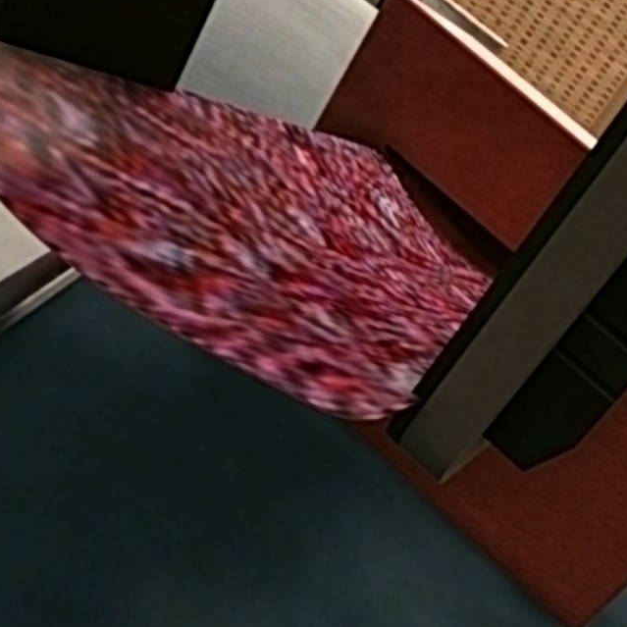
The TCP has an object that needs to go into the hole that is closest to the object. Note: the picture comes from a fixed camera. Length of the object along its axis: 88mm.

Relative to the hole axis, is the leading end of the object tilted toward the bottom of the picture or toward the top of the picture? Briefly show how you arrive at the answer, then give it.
Leading end at [469, 250]
50 mm back along its center line: [337, 241]
If it were straight, that would be at [322, 264]
The difference has a component of 21.8 px toward the top of the picture
At about 7.8 px/mm, that's 21.8 / 7.8 = 2.8 mm
Its rear end leans asin(2.8 / 50) = 3° that way, so its leading end points toward the bottom of the picture
=> down
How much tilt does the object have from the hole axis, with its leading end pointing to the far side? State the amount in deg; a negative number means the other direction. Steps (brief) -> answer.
If it were straight, the object would be seen about 23° from end-on
It's seen about 20° from end-on
Its rear end leans 23 - 20 = 3° to the near side, so its leading end points to the far side
=> +3
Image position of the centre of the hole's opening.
[477, 248]
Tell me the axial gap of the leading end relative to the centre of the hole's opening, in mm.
3.9 mm
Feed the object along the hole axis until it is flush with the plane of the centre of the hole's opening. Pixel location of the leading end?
[477, 249]
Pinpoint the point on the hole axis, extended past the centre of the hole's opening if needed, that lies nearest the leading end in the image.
[470, 249]
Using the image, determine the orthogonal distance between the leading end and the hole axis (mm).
0.3 mm
